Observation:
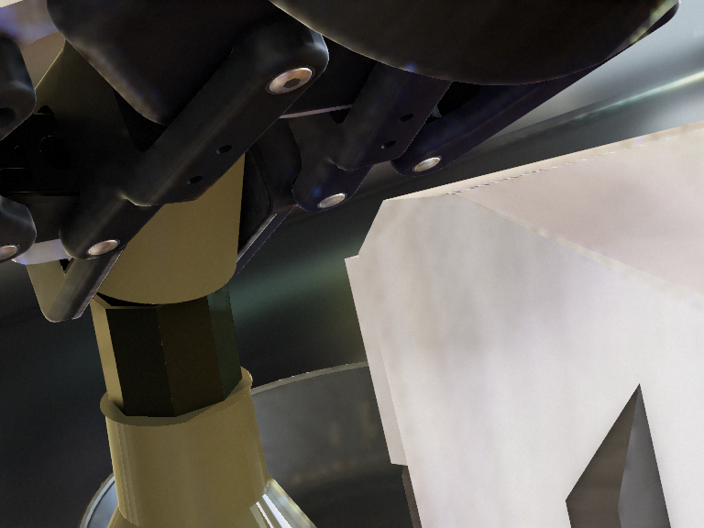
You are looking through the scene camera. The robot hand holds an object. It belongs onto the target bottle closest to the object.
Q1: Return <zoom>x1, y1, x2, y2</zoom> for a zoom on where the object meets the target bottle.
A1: <zoom>40, 120, 280, 360</zoom>
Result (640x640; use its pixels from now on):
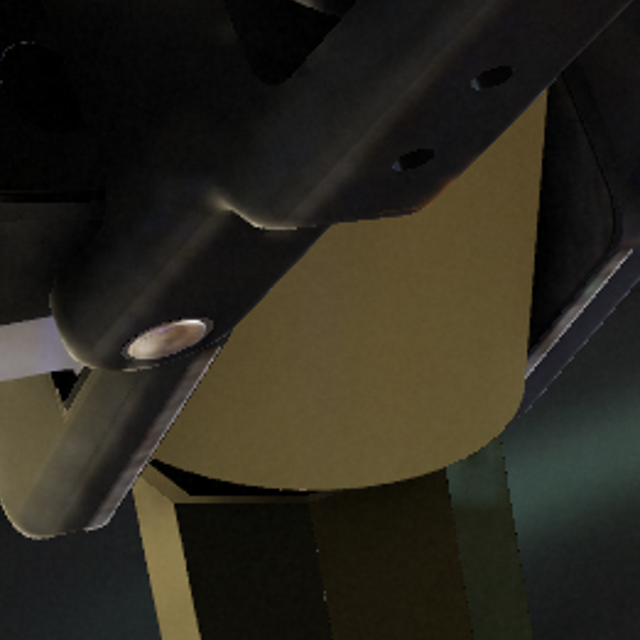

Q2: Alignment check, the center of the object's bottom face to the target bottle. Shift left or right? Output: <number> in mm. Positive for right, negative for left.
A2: 0.0

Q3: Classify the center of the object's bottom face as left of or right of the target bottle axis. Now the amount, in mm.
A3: 0.0 mm

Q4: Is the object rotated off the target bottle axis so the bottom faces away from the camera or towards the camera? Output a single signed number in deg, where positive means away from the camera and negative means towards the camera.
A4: 14

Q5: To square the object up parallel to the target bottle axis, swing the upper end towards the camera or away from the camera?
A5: away
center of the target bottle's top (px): [313, 438]
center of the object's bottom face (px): [302, 374]
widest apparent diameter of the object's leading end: 448 px
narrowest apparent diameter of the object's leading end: 229 px
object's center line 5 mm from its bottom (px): [304, 315]
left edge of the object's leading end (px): [75, 379]
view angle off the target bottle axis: 71°
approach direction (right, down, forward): [0.12, 0.94, 0.33]
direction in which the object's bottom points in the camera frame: [-0.11, 0.85, 0.51]
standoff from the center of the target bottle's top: 4.6 mm
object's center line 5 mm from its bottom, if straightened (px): [290, 309]
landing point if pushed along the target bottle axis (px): [313, 434]
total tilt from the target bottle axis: 18°
